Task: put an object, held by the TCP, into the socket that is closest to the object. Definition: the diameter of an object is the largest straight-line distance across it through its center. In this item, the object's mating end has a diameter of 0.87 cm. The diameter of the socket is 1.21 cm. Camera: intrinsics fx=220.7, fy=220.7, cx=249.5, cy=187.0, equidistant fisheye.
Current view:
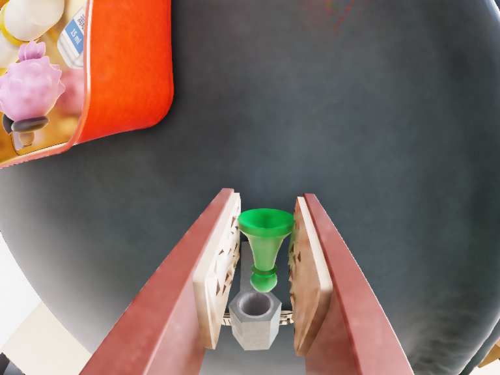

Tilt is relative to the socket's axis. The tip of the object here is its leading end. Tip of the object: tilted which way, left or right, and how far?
1.7° to the left
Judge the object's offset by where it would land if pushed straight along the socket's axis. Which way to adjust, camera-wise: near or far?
Far.
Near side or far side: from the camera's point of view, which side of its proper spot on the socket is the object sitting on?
Near side
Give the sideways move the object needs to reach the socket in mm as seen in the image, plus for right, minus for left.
-3 mm
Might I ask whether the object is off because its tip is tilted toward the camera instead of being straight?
Yes
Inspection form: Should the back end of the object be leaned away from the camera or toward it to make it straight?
The back end should be leaned 7.3° toward the camera.
